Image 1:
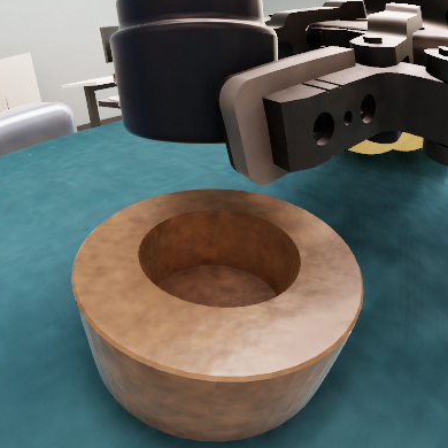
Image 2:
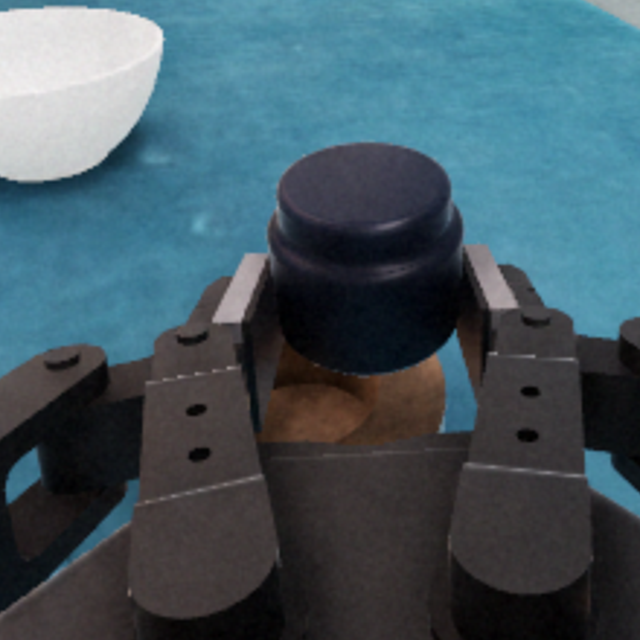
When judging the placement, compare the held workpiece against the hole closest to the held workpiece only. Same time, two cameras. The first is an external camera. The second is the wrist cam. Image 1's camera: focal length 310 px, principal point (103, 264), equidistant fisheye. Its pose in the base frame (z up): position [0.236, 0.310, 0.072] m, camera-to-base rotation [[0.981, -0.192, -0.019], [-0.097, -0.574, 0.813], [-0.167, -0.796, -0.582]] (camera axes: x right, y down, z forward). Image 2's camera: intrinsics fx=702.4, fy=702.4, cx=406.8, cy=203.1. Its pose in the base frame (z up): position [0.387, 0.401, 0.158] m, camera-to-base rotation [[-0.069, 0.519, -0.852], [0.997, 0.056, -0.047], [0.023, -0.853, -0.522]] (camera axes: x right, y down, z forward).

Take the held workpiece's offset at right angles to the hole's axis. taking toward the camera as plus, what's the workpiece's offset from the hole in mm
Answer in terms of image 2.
+6 mm
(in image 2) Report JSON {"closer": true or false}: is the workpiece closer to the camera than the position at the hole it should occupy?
{"closer": true}
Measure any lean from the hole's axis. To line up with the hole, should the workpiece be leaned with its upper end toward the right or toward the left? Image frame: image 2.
Its upper end should be leaned toward the right.
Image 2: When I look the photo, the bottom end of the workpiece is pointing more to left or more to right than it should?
right
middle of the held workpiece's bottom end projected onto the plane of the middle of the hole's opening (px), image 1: (203, 213)
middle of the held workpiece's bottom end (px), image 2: (369, 313)
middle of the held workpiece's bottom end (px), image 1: (199, 124)
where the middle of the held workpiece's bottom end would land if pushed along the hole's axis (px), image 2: (370, 397)
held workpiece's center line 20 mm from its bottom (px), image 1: (194, 49)
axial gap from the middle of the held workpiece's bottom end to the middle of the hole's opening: 26 mm
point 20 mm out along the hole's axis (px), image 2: (291, 322)
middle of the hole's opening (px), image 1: (220, 248)
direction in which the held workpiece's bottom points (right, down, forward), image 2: [0.00, 0.85, 0.53]
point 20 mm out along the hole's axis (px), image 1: (222, 170)
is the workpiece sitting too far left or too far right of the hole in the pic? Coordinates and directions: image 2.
too far right
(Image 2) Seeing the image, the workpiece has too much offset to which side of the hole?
The right
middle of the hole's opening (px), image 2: (296, 384)
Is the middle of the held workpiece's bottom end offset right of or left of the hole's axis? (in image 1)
left
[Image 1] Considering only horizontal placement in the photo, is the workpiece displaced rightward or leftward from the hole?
It's displaced leftward.
